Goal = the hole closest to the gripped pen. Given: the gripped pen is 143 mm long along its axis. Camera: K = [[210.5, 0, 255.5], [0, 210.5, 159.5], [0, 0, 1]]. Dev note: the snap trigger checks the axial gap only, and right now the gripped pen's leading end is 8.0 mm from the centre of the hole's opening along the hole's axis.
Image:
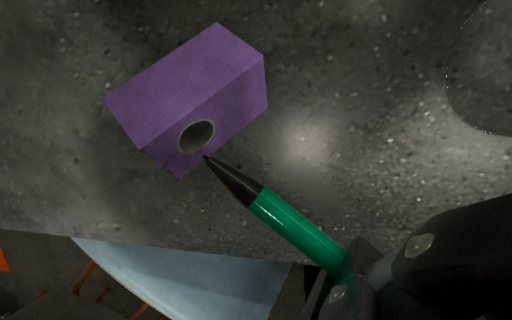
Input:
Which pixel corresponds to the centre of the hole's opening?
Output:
x=196, y=136
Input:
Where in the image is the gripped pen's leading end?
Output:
x=203, y=155
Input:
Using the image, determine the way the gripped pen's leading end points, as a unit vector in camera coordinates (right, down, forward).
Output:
[-0.79, -0.61, 0.04]
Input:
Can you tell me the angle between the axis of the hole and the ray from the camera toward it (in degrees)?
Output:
53.9 deg
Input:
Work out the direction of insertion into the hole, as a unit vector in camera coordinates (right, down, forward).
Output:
[-0.66, -0.66, 0.36]
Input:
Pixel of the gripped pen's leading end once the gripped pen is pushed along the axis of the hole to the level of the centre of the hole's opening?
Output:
x=191, y=142
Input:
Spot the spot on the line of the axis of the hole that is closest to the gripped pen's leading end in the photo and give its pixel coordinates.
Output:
x=209, y=150
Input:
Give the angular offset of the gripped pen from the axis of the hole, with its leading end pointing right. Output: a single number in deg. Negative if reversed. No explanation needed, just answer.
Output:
-9.9
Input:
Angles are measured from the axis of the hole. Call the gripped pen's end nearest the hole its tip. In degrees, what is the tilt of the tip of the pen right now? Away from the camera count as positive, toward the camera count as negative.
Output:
-17.1°
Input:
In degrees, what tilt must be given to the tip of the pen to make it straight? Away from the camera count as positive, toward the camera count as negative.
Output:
+17.1°
